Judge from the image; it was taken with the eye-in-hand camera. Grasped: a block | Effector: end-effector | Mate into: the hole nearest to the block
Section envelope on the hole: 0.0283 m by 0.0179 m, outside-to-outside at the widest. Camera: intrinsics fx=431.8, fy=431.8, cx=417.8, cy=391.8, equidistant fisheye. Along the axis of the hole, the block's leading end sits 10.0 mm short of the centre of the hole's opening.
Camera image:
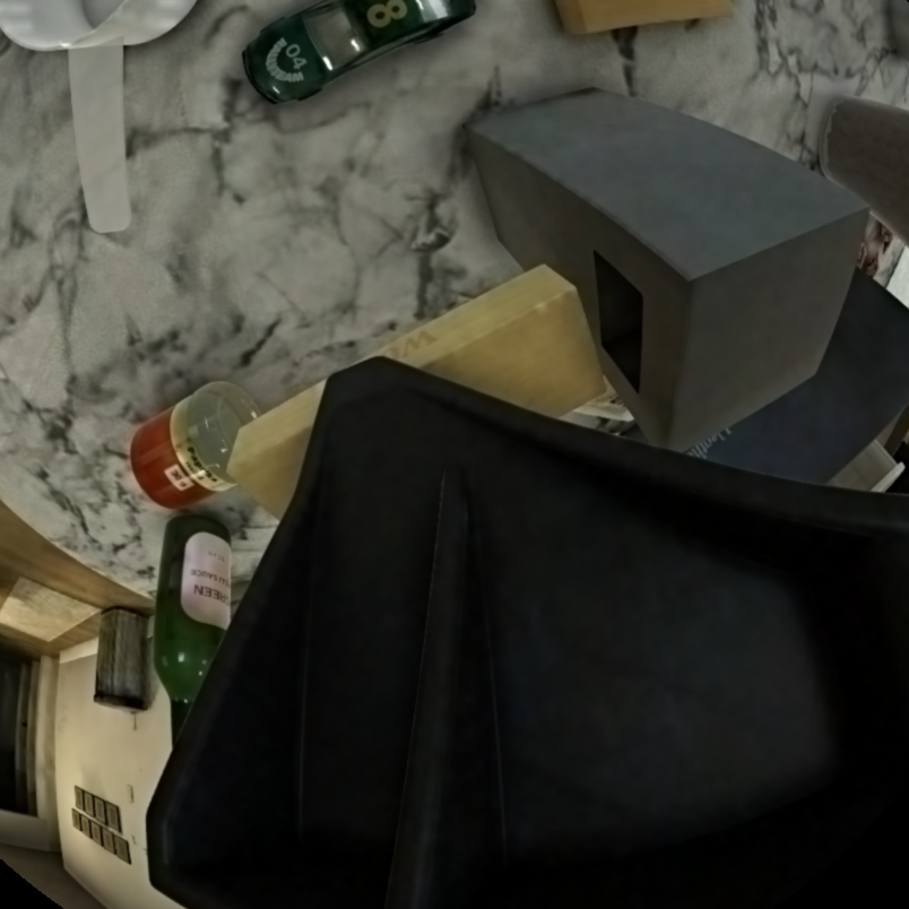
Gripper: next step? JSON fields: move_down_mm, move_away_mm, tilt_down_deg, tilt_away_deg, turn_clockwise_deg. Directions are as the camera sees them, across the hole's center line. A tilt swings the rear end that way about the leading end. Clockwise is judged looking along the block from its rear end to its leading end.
{"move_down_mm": 2.6, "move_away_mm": 3.8, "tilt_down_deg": -5, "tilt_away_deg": -3, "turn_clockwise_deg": 13}
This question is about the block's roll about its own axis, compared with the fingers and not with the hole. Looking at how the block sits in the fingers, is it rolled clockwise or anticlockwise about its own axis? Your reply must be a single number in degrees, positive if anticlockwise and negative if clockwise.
+12
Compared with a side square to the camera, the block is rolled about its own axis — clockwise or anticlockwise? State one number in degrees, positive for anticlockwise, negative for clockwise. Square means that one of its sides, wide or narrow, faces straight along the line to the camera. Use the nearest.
-34
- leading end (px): [578, 327]
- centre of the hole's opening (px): [618, 324]
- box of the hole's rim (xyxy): [593, 248, 642, 395]
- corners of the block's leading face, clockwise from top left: [543, 262], [576, 285], [608, 392], [578, 358]
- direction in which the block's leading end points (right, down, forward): [0.88, -0.45, -0.15]
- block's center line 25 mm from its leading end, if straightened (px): [461, 375]
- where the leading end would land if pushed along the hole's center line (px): [620, 310]
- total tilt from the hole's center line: 6 deg
